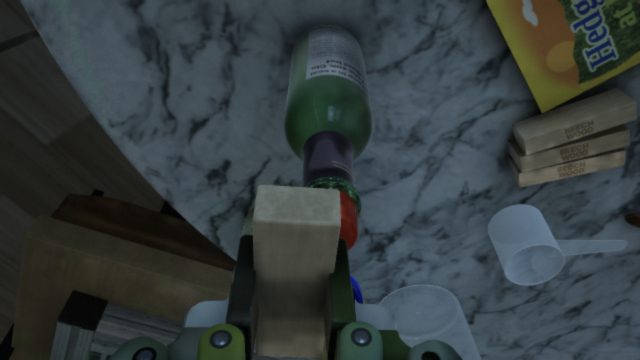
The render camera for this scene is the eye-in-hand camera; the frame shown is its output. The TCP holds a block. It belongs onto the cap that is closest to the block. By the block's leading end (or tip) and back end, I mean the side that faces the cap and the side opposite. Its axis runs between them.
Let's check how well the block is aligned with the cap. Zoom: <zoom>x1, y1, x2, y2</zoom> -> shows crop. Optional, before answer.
<zoom>160, 70, 450, 360</zoom>
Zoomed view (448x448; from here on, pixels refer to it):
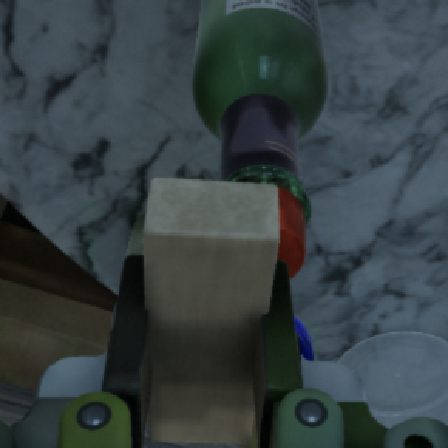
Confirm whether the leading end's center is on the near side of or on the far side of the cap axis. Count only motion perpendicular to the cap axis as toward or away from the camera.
Near side
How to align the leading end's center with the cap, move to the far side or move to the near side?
Far side
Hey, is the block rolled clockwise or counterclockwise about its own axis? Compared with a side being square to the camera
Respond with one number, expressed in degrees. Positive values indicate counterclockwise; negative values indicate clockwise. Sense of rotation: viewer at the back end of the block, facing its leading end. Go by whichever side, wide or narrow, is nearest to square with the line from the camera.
-1
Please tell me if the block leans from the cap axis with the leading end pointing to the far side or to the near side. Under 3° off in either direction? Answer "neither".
Near side
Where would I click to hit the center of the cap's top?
(262, 257)
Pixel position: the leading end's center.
(208, 297)
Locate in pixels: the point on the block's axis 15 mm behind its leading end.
(205, 353)
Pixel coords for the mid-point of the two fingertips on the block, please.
(206, 285)
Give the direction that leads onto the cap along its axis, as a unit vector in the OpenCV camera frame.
[0.00, -0.60, 0.80]
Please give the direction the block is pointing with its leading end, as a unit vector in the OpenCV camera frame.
[-0.01, -0.67, 0.75]
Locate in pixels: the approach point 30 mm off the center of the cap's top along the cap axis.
(264, 347)
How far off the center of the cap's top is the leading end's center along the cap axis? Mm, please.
22.2 mm
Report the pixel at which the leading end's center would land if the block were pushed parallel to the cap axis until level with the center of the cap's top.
(211, 233)
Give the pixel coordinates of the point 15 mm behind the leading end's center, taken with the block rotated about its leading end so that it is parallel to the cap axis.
(205, 349)
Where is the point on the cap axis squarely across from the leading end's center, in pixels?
(263, 322)
